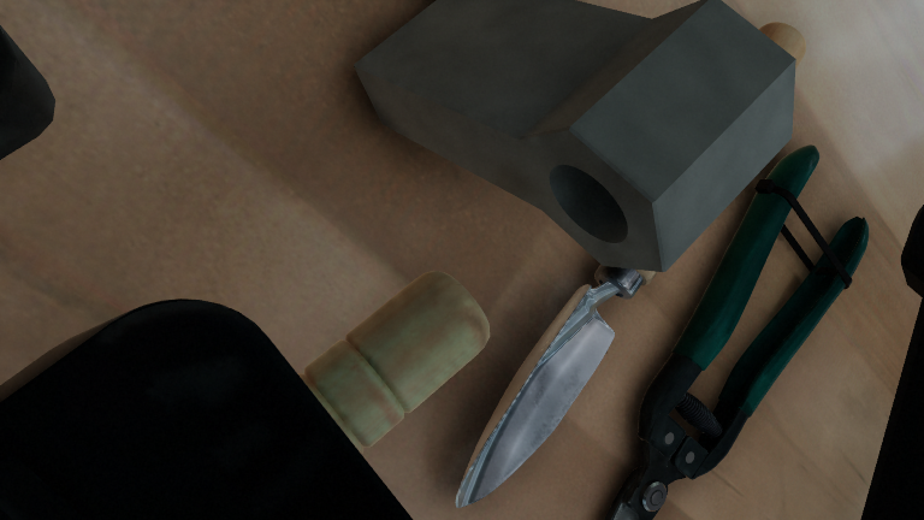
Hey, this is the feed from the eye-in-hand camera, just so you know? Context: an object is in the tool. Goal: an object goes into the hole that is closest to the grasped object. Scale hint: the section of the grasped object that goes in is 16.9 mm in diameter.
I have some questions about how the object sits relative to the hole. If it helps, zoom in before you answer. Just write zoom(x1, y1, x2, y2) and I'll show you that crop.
zoom(290, 40, 770, 520)
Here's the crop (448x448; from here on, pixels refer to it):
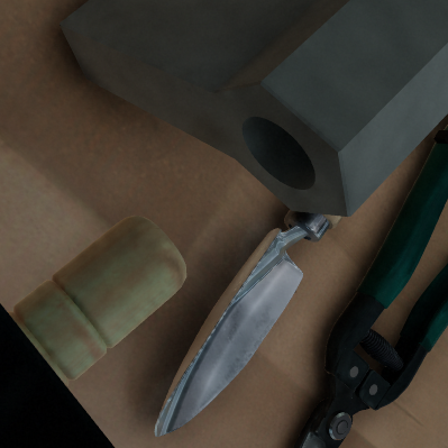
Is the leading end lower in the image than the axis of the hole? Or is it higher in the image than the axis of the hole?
higher
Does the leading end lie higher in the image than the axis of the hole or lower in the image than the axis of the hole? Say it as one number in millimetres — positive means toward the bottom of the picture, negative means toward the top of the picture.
-2.8
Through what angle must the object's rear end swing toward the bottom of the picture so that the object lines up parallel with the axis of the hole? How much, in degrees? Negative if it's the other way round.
3.9
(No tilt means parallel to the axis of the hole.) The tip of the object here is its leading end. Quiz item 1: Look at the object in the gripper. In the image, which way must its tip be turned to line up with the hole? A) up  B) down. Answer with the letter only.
A
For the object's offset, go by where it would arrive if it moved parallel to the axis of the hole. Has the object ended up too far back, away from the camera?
Yes
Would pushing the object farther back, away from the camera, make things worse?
Yes
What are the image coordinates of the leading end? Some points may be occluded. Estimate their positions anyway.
(165, 242)
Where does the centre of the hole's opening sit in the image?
(277, 153)
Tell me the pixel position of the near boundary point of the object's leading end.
(172, 234)
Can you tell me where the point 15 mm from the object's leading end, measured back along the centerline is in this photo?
(103, 293)
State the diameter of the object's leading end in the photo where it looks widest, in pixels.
80
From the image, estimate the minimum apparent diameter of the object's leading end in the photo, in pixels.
20
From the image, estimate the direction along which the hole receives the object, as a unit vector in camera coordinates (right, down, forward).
[0.70, -0.66, 0.28]
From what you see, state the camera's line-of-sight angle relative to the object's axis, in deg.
75.8
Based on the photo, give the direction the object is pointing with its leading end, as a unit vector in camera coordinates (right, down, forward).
[0.75, -0.61, 0.27]
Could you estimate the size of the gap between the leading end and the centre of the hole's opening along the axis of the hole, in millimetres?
27.8
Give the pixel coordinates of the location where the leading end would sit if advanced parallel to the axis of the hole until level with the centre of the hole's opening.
(262, 148)
